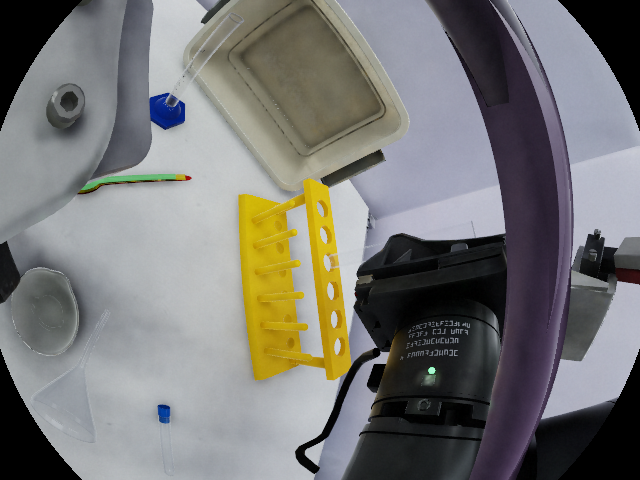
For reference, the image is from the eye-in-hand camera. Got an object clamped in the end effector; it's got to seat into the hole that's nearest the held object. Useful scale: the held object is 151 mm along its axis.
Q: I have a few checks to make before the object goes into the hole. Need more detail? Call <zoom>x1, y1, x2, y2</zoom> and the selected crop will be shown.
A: <zoom>300, 200, 400, 300</zoom>
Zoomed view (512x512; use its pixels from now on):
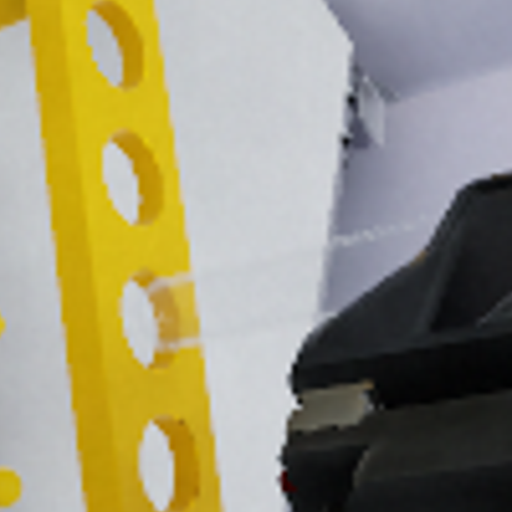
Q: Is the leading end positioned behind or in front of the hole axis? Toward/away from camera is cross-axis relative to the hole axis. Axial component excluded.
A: in front
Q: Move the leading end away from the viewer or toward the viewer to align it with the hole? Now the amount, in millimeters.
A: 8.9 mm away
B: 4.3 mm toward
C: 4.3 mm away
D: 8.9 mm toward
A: A
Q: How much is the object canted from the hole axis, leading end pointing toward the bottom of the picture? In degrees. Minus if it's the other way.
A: -0.2
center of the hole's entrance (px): (153,319)
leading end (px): (140,319)
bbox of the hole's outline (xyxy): [122, 270, 182, 369]
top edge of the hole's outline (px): (143,269)
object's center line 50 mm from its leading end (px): (352,275)
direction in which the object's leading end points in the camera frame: [-0.78, 0.22, 0.59]
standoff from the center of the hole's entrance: 2.9 mm
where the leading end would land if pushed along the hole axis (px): (129,321)
